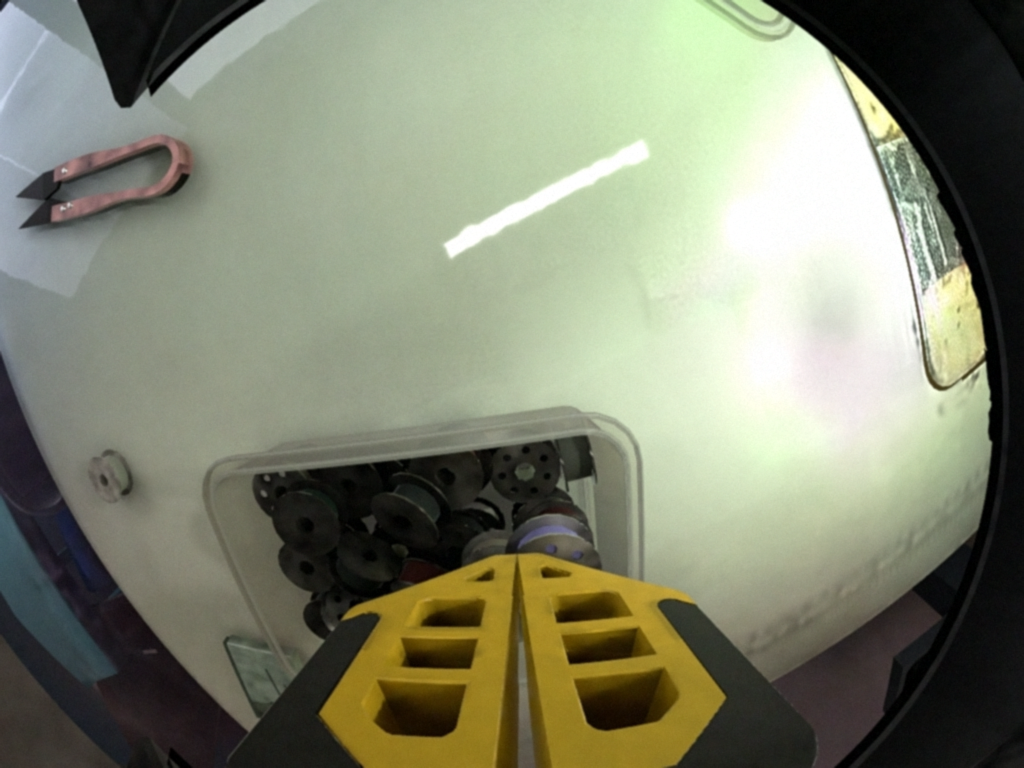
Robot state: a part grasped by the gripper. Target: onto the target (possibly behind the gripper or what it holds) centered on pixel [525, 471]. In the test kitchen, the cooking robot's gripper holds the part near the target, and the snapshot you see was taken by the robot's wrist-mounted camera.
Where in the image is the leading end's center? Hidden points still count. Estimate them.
[550, 553]

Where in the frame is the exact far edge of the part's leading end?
[555, 587]

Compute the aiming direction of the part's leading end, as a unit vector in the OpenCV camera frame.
[-0.04, -0.22, 0.98]

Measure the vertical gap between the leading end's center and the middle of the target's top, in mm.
33.8 mm

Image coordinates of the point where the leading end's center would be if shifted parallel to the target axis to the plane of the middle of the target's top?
[538, 489]

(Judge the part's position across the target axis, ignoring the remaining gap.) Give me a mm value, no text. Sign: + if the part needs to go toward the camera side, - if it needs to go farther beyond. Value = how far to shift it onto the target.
6.4

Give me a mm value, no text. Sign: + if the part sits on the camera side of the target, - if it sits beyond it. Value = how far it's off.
-6.4

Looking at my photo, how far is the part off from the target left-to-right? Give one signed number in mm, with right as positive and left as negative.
+3.0 mm
